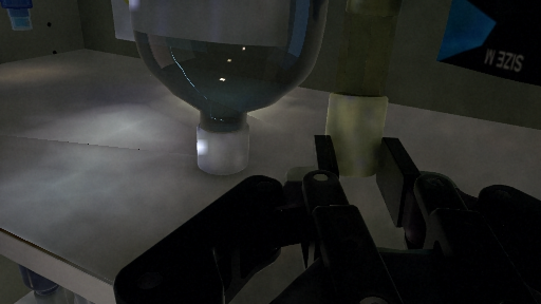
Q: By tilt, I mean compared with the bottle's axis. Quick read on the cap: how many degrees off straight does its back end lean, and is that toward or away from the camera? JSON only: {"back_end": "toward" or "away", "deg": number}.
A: {"back_end": "toward", "deg": 11}
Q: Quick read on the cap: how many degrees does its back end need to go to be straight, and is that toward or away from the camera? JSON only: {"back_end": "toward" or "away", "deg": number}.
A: {"back_end": "away", "deg": 11}
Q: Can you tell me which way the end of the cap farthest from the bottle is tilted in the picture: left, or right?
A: Right
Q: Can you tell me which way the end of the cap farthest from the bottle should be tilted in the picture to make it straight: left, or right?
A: Left
